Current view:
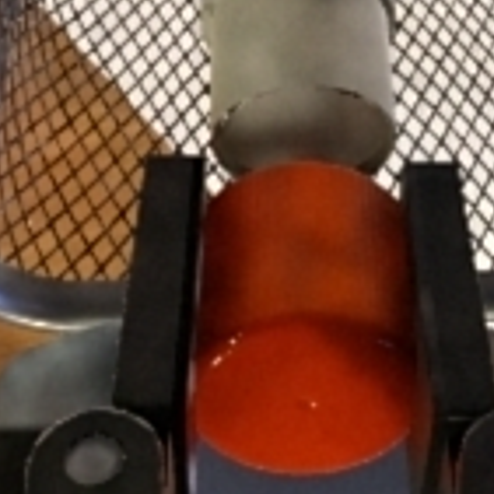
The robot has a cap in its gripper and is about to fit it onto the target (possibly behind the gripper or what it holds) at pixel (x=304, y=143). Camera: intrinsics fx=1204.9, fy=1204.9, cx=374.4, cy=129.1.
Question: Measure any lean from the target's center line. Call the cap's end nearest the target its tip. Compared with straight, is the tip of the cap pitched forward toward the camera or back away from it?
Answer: The tip is pitched back away from the camera.
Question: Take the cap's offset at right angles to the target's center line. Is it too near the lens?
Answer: No
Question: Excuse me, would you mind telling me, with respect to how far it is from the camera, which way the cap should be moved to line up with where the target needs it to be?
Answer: Nearer the camera
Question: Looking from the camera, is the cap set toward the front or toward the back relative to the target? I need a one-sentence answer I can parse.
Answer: It is set toward the back.
